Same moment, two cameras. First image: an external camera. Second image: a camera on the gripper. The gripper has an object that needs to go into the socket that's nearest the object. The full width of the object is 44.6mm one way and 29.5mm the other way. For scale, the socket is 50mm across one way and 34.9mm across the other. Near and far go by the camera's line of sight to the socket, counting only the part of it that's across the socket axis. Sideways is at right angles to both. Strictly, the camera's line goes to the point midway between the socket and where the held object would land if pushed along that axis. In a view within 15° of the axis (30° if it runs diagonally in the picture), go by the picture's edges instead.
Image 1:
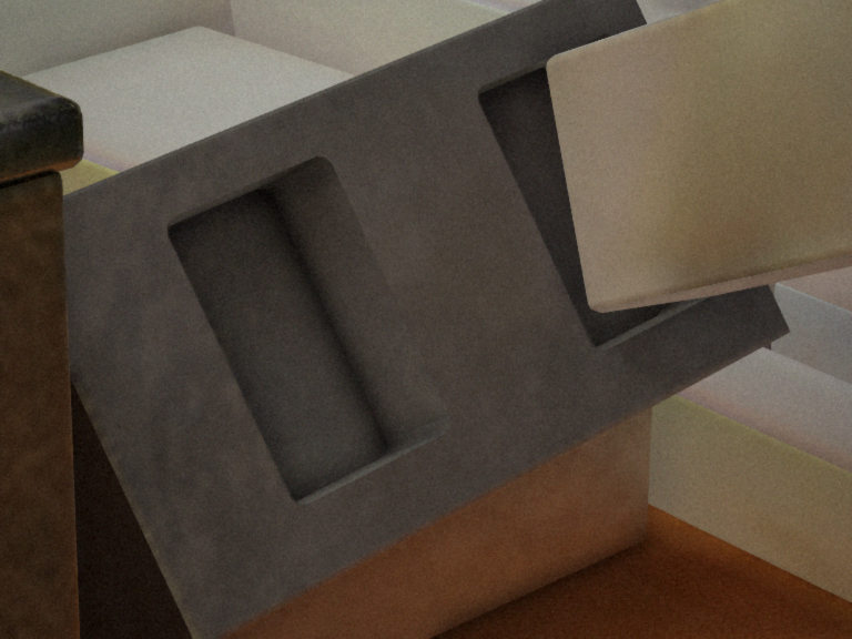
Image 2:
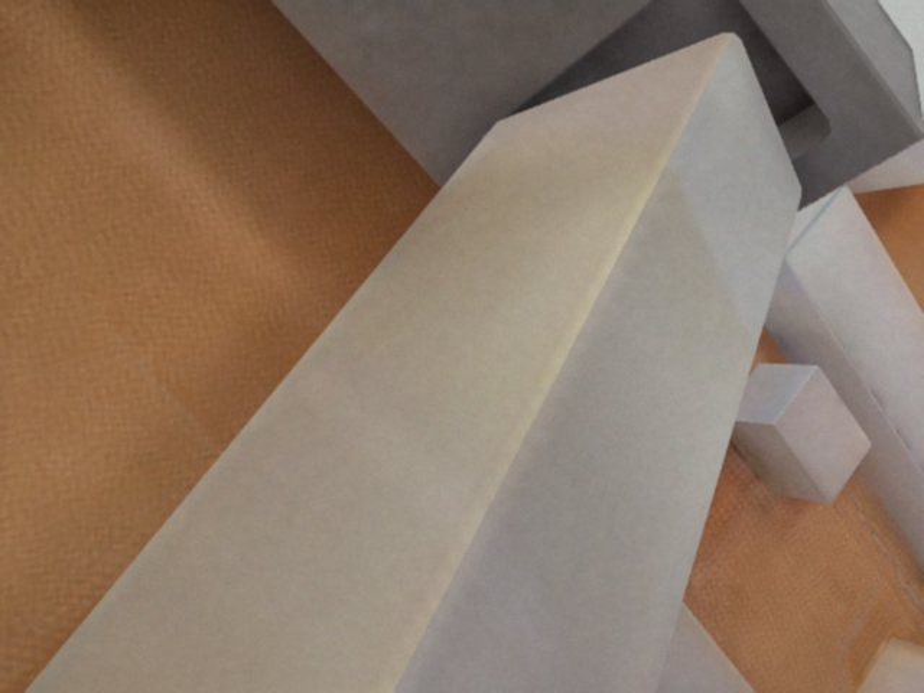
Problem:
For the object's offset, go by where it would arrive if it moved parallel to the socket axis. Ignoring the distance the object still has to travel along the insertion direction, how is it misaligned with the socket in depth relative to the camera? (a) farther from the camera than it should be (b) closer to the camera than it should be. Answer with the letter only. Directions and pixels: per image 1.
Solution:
a

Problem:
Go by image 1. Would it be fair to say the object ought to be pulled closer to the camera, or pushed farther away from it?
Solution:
pulled

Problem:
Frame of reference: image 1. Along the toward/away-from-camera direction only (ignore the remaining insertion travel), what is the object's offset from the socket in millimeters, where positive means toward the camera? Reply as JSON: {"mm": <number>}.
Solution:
{"mm": -0.8}

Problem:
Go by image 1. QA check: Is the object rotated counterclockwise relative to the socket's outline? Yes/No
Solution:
No

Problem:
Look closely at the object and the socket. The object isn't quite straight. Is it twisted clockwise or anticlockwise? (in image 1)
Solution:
clockwise

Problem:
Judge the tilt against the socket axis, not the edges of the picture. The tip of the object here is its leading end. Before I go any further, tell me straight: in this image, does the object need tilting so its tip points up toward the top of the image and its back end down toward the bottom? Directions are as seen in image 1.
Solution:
No
